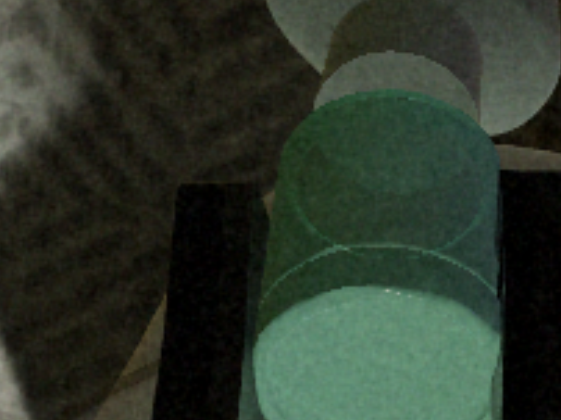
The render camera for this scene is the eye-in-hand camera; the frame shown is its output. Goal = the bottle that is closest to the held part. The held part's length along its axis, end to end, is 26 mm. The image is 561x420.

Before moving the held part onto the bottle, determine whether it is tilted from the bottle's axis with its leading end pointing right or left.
left
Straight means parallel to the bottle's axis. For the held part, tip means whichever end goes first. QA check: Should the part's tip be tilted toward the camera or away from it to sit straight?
The tip should be tilted 6° away from the camera.
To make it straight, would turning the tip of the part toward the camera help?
No
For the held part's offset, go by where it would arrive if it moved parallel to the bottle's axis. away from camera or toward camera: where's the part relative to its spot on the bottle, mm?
away from camera, 1.8 mm
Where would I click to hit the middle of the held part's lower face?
(390, 175)
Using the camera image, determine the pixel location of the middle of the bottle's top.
(395, 124)
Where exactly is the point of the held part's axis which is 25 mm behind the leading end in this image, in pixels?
(381, 380)
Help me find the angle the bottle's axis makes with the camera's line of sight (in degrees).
34°
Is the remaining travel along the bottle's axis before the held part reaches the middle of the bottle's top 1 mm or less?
no
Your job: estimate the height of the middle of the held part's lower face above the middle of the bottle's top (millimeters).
6.4 mm
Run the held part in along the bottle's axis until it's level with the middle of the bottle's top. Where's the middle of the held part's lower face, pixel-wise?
(395, 138)
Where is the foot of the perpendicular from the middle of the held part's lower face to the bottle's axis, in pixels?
(390, 160)
